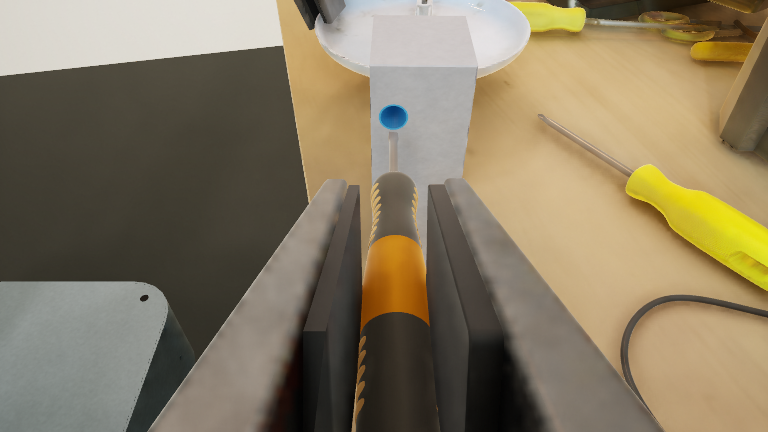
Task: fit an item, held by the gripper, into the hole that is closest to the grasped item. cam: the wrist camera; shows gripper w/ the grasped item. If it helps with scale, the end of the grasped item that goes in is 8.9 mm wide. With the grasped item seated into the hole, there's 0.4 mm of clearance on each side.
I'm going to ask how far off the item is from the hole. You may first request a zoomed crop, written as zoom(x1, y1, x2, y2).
zoom(330, 60, 450, 180)
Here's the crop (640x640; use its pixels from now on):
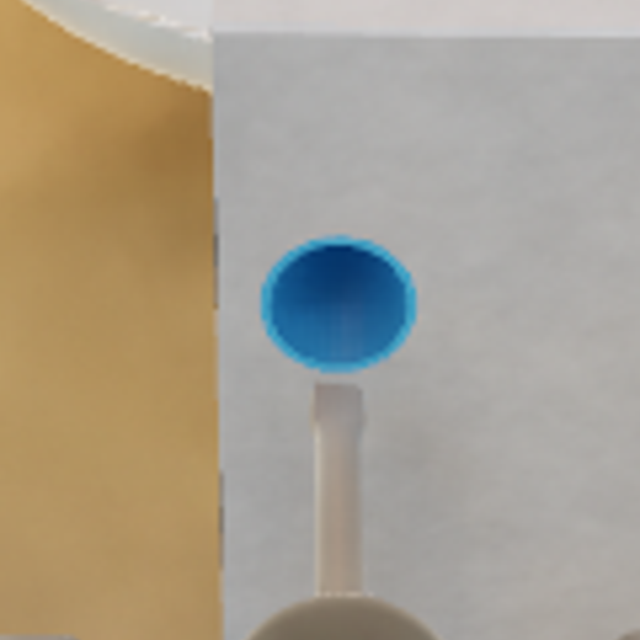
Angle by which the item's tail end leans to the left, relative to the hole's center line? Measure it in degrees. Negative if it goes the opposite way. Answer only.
-1
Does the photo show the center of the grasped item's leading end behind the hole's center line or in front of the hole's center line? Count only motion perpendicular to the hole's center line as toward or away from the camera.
In front
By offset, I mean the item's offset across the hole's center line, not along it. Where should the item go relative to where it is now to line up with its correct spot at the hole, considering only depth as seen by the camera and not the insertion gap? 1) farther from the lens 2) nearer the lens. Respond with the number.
1
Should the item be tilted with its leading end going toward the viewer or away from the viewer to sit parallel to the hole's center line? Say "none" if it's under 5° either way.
Toward
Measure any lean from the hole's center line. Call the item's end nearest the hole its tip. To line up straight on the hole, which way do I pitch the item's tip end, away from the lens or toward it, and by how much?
Toward the lens, 11°
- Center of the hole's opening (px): (338,305)
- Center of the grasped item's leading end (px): (337,389)
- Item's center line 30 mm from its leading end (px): (342,597)
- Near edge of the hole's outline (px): (339,244)
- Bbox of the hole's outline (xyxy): [269, 244, 408, 364]
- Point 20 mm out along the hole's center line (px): (336,475)
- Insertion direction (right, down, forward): [0.02, -0.69, 0.72]
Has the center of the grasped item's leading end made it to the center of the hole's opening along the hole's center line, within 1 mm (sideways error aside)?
No
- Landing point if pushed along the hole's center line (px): (338,281)
